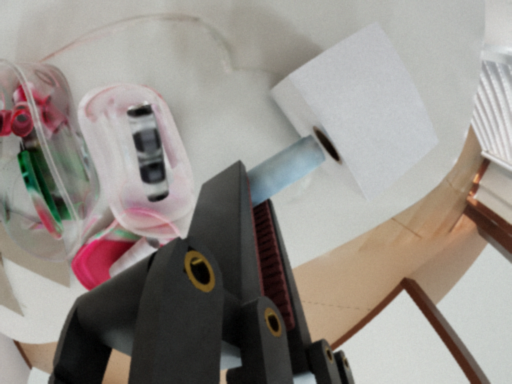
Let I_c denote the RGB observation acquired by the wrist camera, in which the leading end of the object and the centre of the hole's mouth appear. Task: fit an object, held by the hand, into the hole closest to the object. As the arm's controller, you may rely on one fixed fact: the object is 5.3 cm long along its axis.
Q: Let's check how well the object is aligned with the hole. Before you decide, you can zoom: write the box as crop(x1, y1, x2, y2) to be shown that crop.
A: crop(240, 100, 360, 220)
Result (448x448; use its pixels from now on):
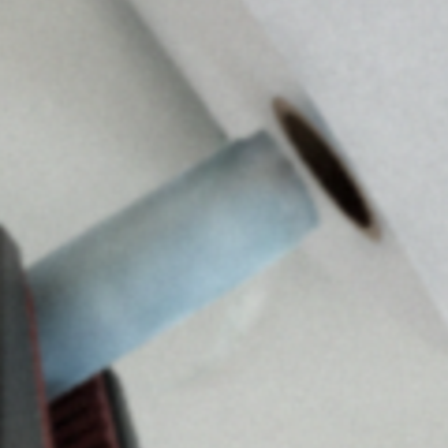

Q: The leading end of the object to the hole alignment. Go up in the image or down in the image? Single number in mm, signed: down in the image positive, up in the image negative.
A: +1.8

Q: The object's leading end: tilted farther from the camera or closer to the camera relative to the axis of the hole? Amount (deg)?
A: Closer, 2 degrees

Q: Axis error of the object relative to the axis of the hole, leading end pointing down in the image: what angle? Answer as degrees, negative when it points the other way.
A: +5

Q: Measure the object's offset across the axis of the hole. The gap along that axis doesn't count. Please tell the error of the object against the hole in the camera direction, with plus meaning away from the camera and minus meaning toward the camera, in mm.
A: +5.6 mm

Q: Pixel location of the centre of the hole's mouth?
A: (326, 170)

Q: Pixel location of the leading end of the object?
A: (294, 175)

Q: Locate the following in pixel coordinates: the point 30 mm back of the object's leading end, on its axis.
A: (91, 301)

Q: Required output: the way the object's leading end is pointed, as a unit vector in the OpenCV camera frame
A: [0.84, -0.52, -0.18]

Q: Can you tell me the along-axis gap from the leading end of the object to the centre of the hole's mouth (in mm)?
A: 2.5 mm

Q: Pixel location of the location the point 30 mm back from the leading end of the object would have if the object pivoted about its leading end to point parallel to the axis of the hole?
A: (101, 318)

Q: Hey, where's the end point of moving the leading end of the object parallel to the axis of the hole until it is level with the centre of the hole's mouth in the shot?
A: (310, 163)

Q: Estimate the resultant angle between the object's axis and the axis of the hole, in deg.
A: 5 degrees

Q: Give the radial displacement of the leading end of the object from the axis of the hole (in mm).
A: 5.9 mm
